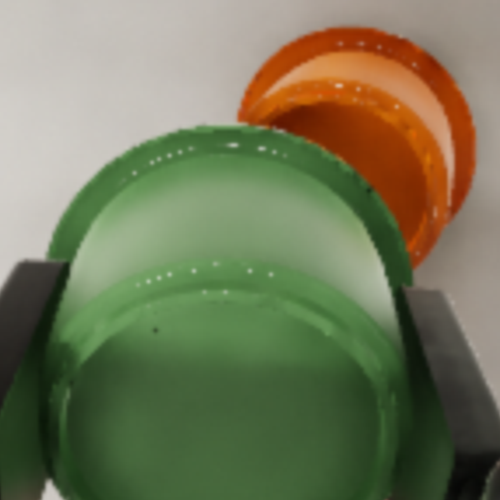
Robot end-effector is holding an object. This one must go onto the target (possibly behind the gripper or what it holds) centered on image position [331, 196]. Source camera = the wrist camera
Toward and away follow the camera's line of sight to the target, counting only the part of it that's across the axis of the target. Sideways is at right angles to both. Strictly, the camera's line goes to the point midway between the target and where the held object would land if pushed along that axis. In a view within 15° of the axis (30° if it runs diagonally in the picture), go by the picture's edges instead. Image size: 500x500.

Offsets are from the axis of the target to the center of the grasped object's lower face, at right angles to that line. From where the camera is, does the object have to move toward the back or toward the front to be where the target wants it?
front
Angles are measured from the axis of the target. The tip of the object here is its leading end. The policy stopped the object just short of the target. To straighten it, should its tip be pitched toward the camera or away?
Its tip should be pitched toward the camera.
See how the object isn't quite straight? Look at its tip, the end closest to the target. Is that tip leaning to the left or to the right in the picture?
Left
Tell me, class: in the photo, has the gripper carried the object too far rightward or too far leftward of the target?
It has carried it too far leftward.
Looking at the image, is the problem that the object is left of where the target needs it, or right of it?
It's left of it.
